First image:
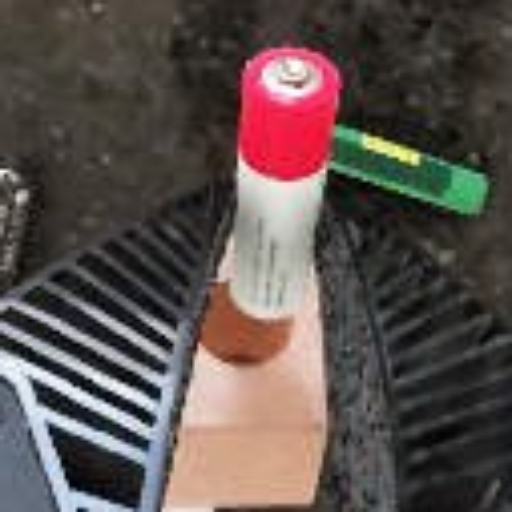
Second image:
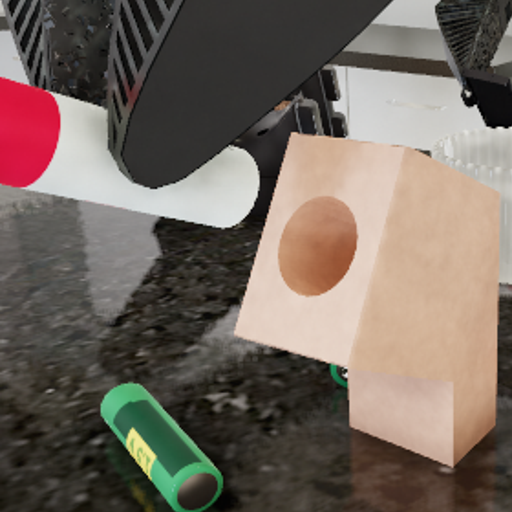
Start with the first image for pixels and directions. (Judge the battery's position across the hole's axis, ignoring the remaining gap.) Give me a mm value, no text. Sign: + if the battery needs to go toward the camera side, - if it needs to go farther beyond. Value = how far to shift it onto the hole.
-5

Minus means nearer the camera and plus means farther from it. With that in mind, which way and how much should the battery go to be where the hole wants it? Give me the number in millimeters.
+5 mm

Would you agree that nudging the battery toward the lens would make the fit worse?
Yes

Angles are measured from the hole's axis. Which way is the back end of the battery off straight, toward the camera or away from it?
Away from the camera, by 4°.

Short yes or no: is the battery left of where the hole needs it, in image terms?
No
